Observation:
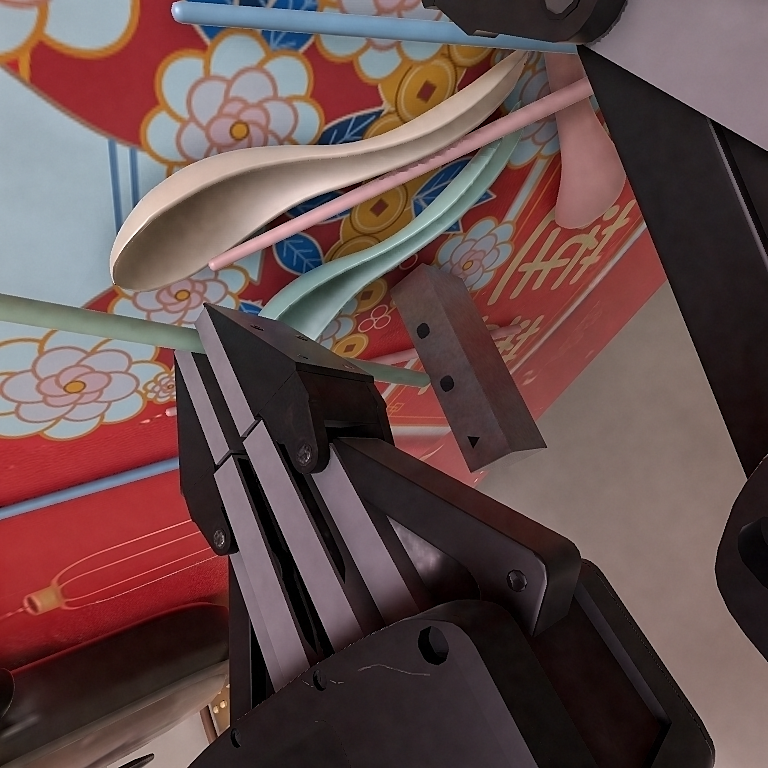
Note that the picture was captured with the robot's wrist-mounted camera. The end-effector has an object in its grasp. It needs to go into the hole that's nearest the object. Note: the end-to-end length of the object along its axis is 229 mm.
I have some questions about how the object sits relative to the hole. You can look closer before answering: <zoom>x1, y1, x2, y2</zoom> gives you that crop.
<zoom>370, 340, 470, 440</zoom>
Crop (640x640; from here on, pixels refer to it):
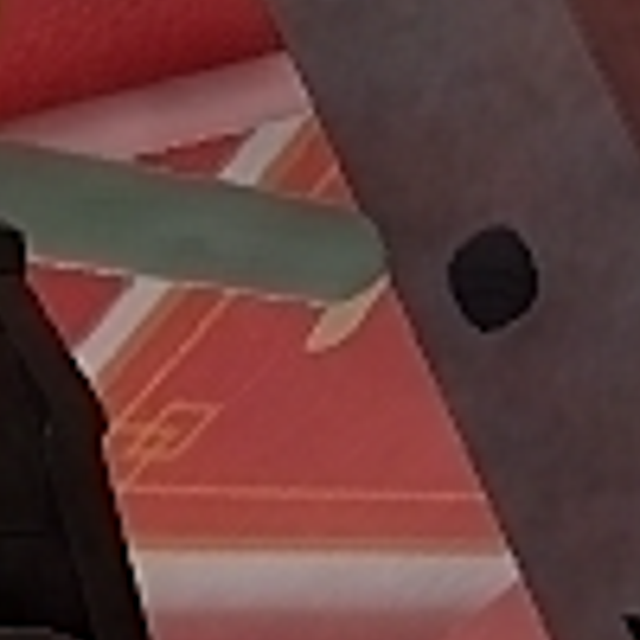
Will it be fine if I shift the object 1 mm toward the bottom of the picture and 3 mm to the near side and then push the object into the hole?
Not yet. Swing the object's tail end 3 degrees toward the bottom of the picture, pivoting on its leading end. Then make that move, and guide it straight in.
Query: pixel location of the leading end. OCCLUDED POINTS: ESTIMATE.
(358, 259)
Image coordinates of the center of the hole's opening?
(494, 278)
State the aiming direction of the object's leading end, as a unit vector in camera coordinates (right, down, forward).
[0.61, 0.09, 0.79]
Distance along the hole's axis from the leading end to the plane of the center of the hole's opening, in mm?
12 mm
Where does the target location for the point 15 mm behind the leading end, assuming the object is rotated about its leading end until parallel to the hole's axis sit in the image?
(220, 247)
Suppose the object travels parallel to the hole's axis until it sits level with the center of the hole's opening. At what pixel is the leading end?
(460, 267)
